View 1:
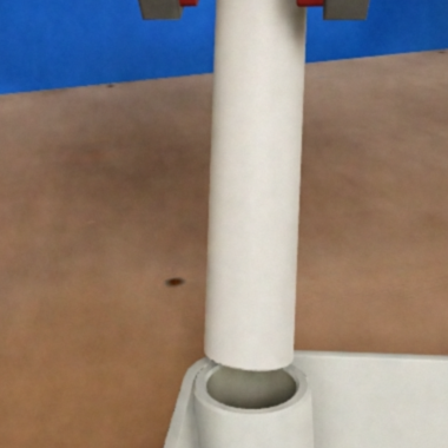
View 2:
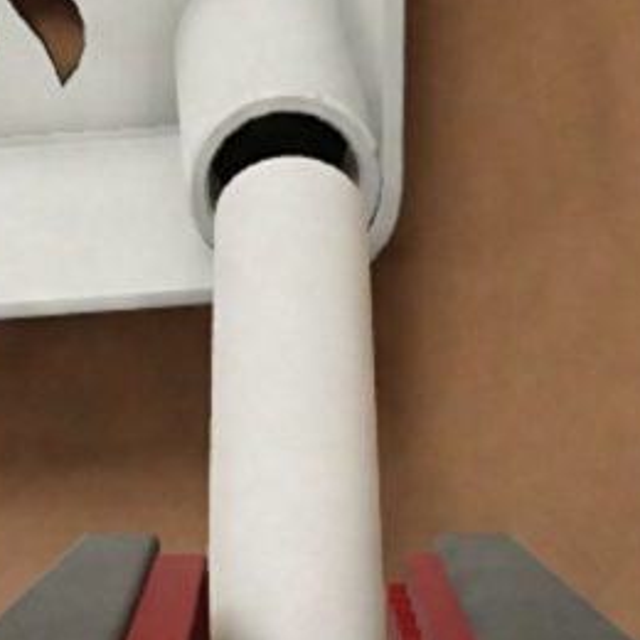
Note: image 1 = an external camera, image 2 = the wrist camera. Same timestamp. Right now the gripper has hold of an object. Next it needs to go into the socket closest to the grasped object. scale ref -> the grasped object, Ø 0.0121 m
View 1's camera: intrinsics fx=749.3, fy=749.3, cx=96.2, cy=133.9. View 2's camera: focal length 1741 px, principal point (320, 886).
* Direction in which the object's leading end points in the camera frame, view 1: [-0.03, 1.00, 0.04]
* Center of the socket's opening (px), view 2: (285, 189)
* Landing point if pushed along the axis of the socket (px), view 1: (249, 380)
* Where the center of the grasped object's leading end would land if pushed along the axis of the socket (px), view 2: (287, 194)
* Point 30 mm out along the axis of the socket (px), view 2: (320, 403)
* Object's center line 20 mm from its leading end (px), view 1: (253, 213)
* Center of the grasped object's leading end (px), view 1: (248, 356)
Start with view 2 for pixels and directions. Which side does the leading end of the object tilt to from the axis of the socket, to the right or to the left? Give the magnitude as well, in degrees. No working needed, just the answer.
6 degrees right
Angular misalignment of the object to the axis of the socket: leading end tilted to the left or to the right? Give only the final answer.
Right
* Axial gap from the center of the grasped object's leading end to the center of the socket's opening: 3.8 mm
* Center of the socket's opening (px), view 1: (250, 382)
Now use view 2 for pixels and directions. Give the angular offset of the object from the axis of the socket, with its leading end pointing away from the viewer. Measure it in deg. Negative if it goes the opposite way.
-11
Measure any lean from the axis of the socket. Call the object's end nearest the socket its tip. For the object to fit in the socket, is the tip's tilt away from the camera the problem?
No
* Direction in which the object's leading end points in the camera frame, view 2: [-0.02, -0.87, 0.49]
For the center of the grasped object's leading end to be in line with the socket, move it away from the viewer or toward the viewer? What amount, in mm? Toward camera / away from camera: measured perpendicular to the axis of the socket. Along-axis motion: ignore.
0.5 mm toward
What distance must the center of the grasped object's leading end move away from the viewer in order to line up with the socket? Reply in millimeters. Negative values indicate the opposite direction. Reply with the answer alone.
-0.5
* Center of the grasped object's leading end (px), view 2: (291, 218)
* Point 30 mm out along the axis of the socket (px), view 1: (236, 176)
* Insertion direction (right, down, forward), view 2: [-0.10, -0.76, 0.64]
